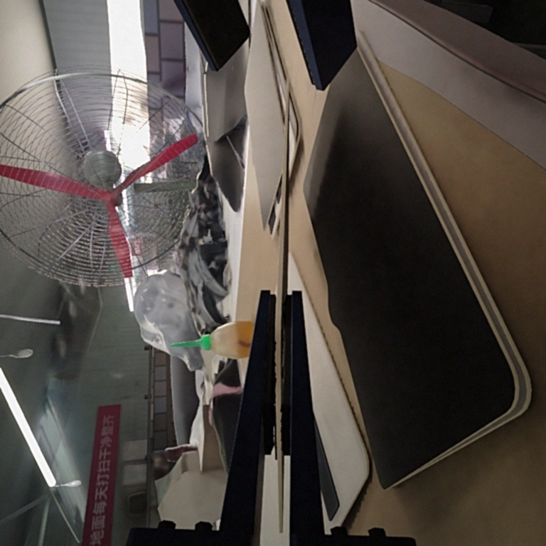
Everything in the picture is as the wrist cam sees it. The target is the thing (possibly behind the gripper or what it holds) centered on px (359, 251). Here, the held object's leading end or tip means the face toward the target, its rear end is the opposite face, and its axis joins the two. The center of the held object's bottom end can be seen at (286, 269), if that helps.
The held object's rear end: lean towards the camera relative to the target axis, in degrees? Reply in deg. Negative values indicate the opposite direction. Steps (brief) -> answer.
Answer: If it were straight, the held object would be seen about 76° from end-on
It's seen about 91° from end-on
Its rear end leans 91 - 76 = 15° farther from the camera, so its leading end points closer to the camera
So: -15
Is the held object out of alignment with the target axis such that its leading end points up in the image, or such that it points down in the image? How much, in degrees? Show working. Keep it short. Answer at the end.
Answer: Leading end at (286, 269)
10 mm back along its center line: (272, 269)
If it were straight, that would be at (272, 270)
The difference has a component of 0.6 px up in the image
At about 1.47 px/mm, that's 0.6 / 1.47 = 0.4 mm
Its rear end leans asin(0.4 / 10) = 2° that way, so its leading end points down in the image
So: down, 2 deg
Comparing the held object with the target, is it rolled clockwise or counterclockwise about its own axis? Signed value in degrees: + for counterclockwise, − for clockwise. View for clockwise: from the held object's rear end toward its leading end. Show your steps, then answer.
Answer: Across its leading end, its midline runs from (286, 352) to (287, 150)
Matched to the target, that would run from (287, 331) to (286, 172)
So it's rolled about 14° counterclockwise
So: +14
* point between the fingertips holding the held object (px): (281, 318)
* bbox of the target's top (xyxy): [304, 34, 503, 486]
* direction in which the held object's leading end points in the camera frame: [1.00, 0.01, -0.04]
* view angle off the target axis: 67 deg
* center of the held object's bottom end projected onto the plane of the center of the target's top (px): (359, 267)
